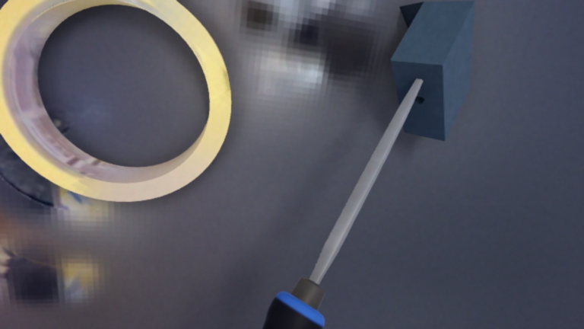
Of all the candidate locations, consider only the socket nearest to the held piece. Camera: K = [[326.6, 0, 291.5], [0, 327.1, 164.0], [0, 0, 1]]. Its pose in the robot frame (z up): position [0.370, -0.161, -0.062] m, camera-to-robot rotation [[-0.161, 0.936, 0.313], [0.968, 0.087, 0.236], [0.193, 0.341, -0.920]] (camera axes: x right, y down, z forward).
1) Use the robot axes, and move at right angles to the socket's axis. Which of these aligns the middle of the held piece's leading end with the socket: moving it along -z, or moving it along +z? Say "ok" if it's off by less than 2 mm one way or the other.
-z
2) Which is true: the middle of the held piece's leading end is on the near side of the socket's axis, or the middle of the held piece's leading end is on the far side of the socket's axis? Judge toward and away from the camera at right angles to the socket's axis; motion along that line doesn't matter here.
near side
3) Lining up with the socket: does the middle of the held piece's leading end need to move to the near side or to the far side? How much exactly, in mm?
18 mm to the far side
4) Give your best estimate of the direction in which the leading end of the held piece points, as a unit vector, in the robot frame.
[-0.73, 0.49, -0.47]
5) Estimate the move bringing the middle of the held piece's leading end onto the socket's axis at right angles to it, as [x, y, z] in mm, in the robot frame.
[12.4, 8.5, -10.5]
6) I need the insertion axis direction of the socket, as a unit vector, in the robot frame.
[-0.73, 0.49, -0.47]
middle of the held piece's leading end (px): (418, 81)
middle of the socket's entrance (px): (418, 100)
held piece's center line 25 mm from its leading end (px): (395, 126)
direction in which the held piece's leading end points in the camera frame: [0.50, -0.80, 0.32]
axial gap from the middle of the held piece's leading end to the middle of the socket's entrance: 5 mm
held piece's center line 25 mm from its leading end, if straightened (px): (395, 126)
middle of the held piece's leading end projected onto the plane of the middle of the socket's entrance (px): (423, 72)
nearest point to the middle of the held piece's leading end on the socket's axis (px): (415, 108)
